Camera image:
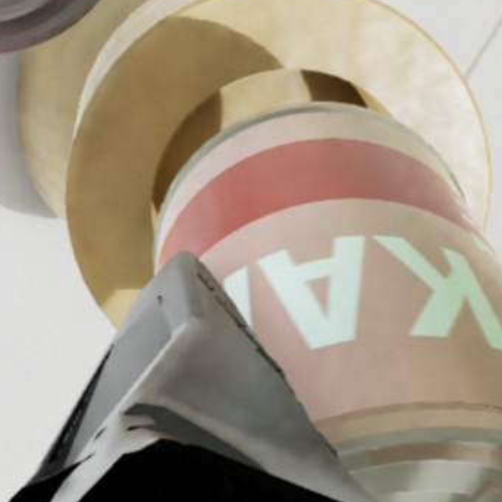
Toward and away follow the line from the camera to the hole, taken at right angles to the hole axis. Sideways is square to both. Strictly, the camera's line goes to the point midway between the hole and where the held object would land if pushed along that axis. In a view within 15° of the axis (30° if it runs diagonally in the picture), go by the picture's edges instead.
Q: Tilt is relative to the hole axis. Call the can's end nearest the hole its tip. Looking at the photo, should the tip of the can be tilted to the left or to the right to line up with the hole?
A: To the left.

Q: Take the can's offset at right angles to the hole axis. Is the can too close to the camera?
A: Yes.

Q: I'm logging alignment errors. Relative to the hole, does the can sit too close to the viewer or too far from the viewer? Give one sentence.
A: It sits too close to the viewer.

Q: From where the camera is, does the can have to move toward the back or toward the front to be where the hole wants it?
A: back

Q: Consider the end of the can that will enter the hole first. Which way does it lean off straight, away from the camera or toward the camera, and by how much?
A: Toward the camera, 3°

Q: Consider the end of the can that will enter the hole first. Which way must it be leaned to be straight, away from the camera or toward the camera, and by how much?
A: Away from the camera, 3°
